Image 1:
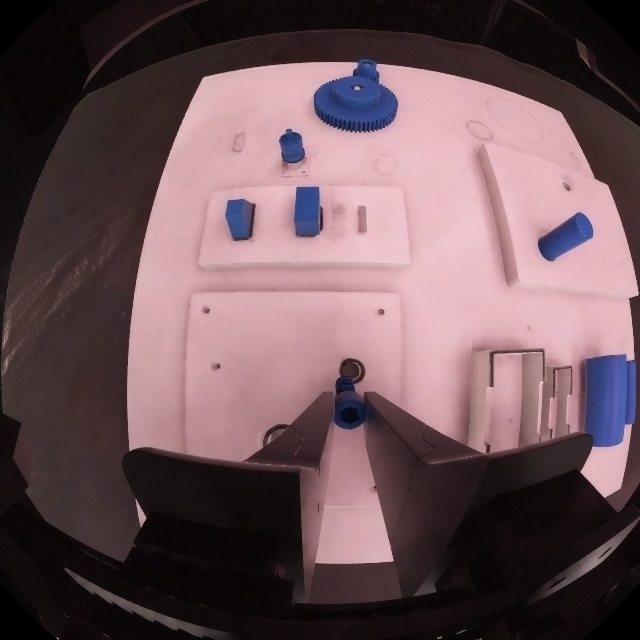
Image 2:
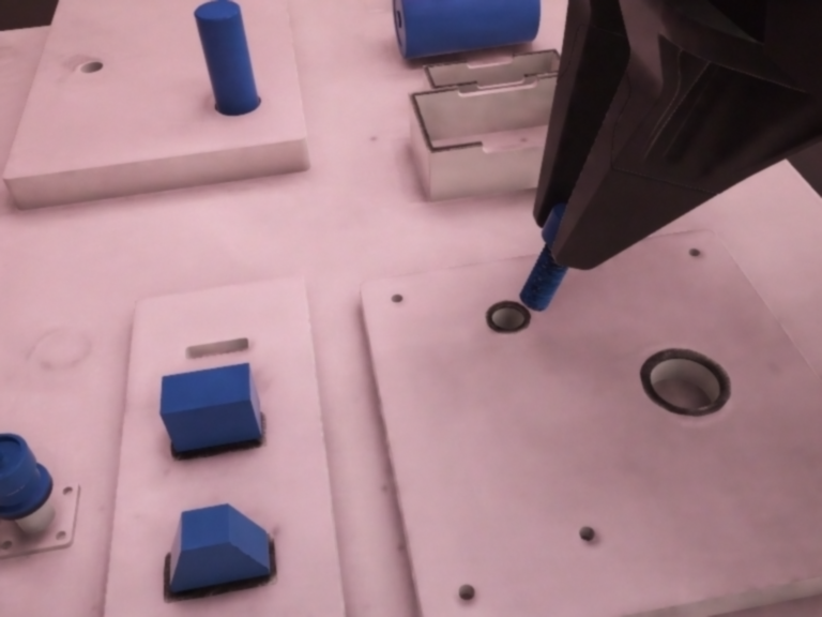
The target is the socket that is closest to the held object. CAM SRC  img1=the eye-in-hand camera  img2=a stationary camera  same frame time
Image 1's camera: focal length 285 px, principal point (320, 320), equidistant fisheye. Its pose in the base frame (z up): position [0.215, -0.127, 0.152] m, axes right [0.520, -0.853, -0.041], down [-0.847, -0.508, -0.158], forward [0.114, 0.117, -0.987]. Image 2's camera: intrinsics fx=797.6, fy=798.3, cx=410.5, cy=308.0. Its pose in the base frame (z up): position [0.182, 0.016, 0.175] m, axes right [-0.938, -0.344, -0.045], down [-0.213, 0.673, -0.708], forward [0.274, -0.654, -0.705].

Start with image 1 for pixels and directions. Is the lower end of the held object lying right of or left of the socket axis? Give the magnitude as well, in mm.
left, 4 mm
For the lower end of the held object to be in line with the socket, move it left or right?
right
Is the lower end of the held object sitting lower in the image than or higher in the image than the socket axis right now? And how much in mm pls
lower, 5 mm
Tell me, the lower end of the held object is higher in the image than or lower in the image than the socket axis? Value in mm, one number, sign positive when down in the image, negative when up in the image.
5
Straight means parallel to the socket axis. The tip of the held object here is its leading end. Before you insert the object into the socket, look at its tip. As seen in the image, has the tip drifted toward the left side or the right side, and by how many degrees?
The left side, 1.7 degrees
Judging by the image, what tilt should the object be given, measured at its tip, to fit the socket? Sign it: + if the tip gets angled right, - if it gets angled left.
1.7°
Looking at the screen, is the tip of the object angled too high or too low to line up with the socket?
Too high
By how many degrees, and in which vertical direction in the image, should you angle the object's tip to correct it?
20.9° down
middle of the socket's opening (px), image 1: (351, 371)
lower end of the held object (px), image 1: (344, 383)
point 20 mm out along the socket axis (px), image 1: (355, 372)
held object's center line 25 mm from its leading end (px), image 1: (349, 411)
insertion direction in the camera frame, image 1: [0.04, 0.16, 0.99]
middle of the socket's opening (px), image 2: (508, 317)
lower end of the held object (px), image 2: (532, 301)
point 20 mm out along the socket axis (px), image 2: (511, 263)
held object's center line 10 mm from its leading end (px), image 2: (547, 273)
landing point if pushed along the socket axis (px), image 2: (530, 324)
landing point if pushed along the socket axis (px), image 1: (343, 382)
